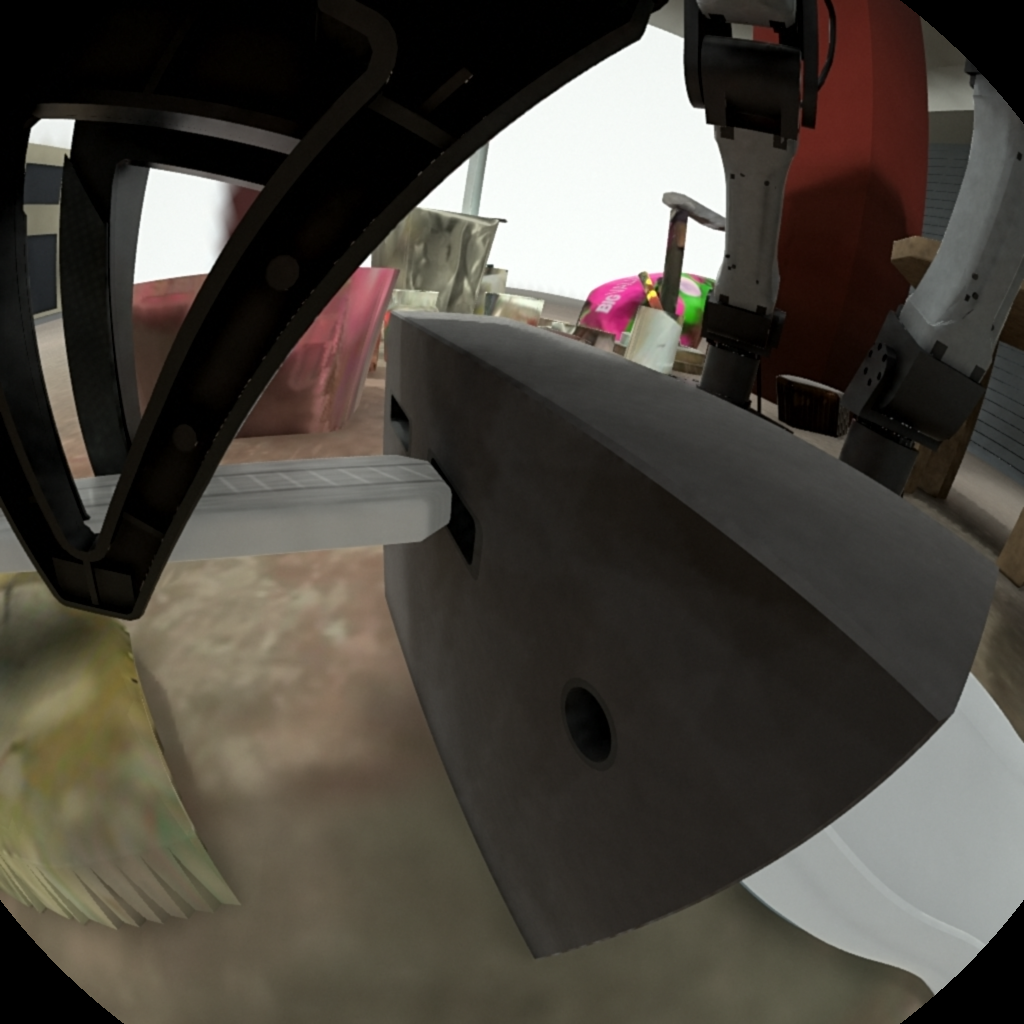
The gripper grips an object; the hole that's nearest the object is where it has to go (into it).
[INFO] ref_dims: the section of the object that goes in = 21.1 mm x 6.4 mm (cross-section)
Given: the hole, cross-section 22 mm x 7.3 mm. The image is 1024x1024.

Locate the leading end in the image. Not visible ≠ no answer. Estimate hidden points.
(440, 491)

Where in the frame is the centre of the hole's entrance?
(448, 506)

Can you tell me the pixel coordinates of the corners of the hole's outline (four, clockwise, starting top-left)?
(431, 454), (476, 523), (471, 570), (428, 493)

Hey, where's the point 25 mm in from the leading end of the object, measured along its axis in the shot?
(274, 501)

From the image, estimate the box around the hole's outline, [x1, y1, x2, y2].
[428, 454, 476, 570]

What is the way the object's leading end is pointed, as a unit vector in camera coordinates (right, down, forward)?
[0.91, -0.07, 0.41]

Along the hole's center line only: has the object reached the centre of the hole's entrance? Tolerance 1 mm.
yes

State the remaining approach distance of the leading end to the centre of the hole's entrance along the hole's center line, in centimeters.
0.06 cm

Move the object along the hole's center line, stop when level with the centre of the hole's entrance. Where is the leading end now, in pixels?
(443, 491)

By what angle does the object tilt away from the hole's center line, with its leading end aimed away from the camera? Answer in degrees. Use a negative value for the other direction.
-1

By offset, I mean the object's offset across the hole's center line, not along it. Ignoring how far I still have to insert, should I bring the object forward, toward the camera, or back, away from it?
I should bring it forward.

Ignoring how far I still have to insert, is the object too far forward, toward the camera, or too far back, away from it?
It's too far back.

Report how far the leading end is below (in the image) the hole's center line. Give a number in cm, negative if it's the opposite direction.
-0.23

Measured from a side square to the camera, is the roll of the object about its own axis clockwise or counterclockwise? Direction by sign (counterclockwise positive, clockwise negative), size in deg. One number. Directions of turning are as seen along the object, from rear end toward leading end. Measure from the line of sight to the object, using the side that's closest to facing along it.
-22

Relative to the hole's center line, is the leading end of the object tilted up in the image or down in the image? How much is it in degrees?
1° down

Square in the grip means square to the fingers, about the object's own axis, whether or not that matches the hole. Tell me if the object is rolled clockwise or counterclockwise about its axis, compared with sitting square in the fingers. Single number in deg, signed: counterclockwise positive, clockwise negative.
5

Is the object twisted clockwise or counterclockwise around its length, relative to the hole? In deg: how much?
6° counterclockwise

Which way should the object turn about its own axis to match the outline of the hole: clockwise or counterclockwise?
clockwise
